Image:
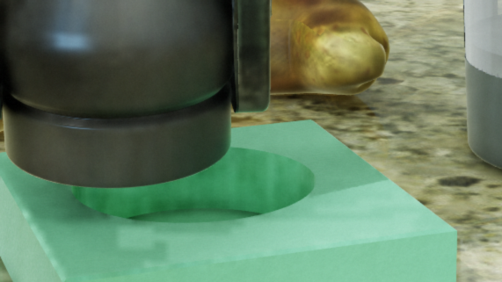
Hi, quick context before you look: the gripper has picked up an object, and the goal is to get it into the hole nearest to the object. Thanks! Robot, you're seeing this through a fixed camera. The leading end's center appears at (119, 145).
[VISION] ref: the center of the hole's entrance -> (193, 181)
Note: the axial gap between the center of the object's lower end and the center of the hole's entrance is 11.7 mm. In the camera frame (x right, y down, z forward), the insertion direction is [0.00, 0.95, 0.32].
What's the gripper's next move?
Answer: Swing the object's back end 5° away from the camera, pivoting on its leading end. Shift the object 16 mm right and 9 mm away from the camera. Then push it straight in.
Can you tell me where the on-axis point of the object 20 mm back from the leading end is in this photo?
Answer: (115, 54)
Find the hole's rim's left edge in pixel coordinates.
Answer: (69, 186)
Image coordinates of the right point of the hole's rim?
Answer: (316, 176)
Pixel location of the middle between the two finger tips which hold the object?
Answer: (118, 107)
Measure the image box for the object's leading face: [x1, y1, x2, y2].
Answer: [6, 105, 231, 189]
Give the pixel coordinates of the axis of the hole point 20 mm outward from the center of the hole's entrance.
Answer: (191, 93)
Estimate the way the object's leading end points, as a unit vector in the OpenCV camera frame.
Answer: [-0.01, 0.92, 0.40]
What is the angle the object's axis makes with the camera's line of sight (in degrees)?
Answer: 68
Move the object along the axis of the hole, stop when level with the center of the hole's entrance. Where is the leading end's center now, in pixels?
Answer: (121, 197)
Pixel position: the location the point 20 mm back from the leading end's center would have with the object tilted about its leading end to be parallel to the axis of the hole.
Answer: (114, 52)
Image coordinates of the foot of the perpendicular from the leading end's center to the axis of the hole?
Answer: (192, 130)
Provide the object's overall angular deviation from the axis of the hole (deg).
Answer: 5
